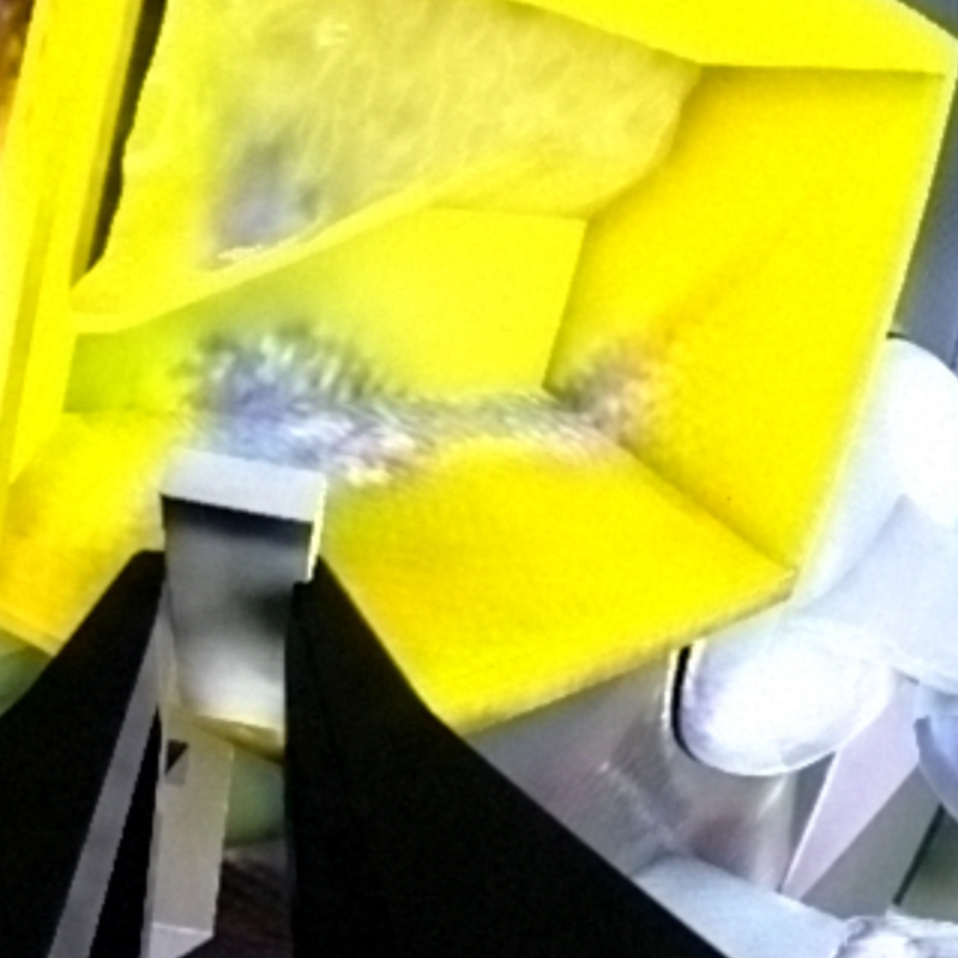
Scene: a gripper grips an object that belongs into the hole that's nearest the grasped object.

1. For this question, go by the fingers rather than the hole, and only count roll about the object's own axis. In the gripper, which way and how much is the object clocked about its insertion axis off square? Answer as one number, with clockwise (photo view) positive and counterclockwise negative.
10.3°

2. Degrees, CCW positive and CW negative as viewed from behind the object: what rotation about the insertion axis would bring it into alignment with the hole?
4.6°

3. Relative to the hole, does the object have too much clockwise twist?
Yes.

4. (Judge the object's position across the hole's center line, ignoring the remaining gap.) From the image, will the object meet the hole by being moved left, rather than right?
Yes

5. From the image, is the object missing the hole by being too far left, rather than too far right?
No

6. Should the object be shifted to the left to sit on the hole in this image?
Yes

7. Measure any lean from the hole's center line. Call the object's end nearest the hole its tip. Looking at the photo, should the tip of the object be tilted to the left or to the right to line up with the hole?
To the left.

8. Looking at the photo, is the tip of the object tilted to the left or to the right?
To the right.

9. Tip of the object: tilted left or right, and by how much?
Right by 15.0°

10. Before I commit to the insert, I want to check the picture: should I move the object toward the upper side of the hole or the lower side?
Move it toward the upper side in the picture.

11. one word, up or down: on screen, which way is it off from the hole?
down

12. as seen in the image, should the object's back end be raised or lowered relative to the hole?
it should be raised.
